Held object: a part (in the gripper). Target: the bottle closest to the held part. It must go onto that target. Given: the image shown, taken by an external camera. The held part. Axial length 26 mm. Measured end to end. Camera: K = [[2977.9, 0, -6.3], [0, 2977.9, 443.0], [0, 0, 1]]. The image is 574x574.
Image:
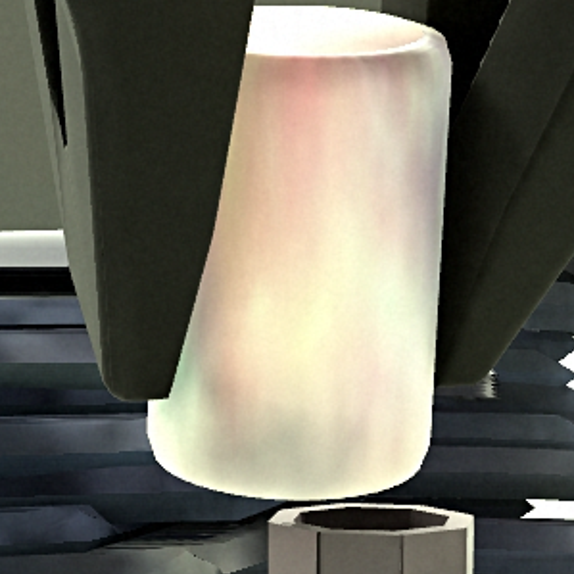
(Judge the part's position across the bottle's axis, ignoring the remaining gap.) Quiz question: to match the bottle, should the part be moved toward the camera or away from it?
Away from it
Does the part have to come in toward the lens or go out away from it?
out
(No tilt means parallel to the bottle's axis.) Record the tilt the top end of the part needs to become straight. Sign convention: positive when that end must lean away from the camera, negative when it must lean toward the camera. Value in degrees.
12°
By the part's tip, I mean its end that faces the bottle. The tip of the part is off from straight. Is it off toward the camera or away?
away
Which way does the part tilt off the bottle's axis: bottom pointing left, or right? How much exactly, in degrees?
2° left
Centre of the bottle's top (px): x=371, y=518
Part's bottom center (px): x=287, y=457
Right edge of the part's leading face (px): x=428, y=463
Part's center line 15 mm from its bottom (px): x=297, y=215
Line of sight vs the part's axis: 70°
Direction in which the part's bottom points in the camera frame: [-0.01, 0.94, 0.34]
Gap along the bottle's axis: 0.0041 m
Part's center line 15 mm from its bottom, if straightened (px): x=288, y=206
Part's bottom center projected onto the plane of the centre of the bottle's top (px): x=286, y=524
